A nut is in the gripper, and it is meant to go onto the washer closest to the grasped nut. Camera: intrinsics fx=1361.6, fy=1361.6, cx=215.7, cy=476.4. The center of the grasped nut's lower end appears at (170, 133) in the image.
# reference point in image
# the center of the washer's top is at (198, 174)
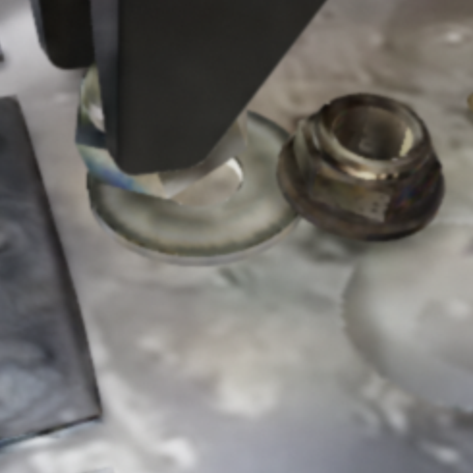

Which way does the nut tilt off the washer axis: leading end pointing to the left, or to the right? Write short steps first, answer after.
Leading end at (170, 133)
10 mm back along its center line: (145, 72)
If it were straight, that would be at (167, 68)
The difference has a component of 22.4 px to the left
At about 8.31 px/mm, that's 22.4 / 8.31 = 2.7 mm
Its tail end leans asin(2.7 / 10) = 16° that way, so its leading end points to the right
=> right
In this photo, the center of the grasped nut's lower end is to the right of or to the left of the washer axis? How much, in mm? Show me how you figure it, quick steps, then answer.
Leading end at (170, 133), washer at (198, 174)
Gap along the axis ≈ 6.3 mm
Pushed straight on, it lands at (172, 171)
Its miss has a component of 26.3 px to the left
Scale that way ≈ 7.7 px/mm
Offset = 26.3 / 7.7 = 3.4 mm
=> left, 3.4 mm
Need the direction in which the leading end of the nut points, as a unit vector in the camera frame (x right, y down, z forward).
[0.28, 0.54, 0.80]
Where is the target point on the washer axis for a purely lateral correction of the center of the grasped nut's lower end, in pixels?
(197, 136)
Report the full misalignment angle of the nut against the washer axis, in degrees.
16°
